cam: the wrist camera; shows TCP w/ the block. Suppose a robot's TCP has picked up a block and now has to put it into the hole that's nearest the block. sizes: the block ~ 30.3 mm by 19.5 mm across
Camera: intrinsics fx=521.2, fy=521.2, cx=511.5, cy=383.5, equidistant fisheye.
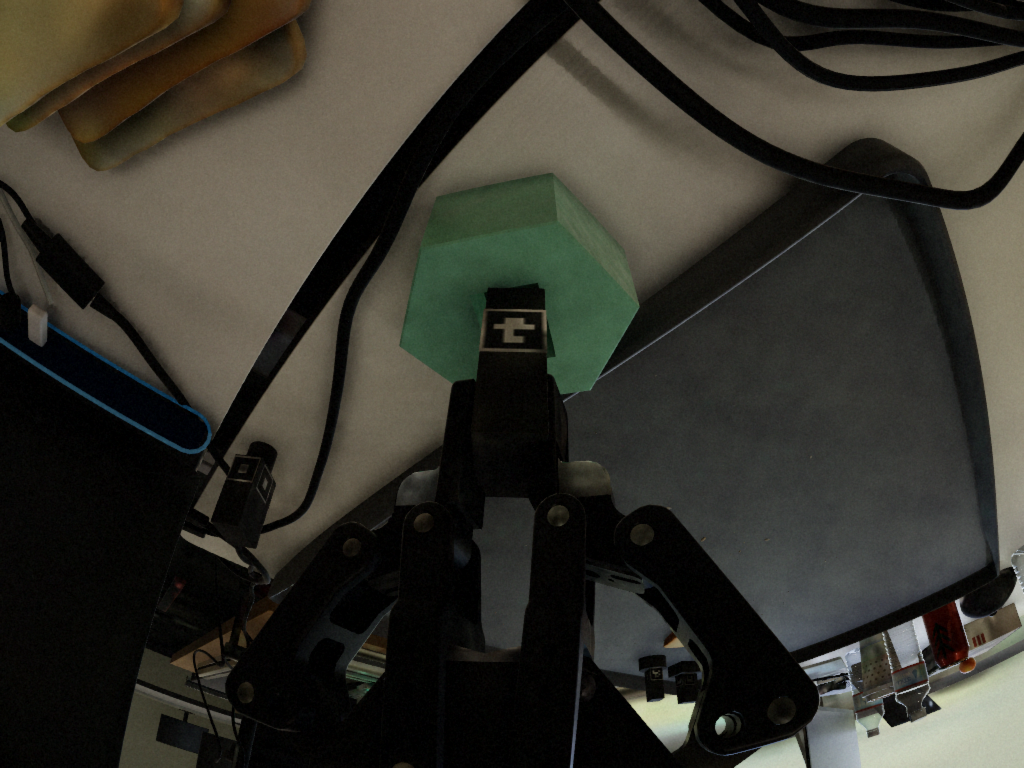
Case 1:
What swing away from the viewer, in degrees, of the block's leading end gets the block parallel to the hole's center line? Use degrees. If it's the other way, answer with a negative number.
-0.3
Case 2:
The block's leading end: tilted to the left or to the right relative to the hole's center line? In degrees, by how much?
right, 0.4°
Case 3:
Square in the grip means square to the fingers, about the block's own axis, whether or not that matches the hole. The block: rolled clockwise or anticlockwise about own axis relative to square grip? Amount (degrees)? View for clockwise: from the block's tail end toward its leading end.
clockwise, 13.6°
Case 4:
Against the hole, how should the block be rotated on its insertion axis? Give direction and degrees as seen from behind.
Anticlockwise 13.5°
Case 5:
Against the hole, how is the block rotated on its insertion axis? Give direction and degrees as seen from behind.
Clockwise 13.5°
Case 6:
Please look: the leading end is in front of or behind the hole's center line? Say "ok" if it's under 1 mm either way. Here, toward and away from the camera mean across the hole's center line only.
in front
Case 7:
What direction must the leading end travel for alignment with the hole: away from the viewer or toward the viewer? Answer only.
away
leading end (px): (515, 310)
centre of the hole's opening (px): (514, 327)
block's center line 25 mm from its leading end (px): (513, 358)
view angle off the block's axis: 37.9°
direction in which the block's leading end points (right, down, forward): [0.03, -0.72, 0.69]
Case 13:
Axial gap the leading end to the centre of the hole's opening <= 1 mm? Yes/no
yes
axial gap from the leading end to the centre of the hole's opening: 1 mm
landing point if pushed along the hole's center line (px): (515, 309)
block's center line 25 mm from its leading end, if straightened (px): (514, 359)
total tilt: 0.5°
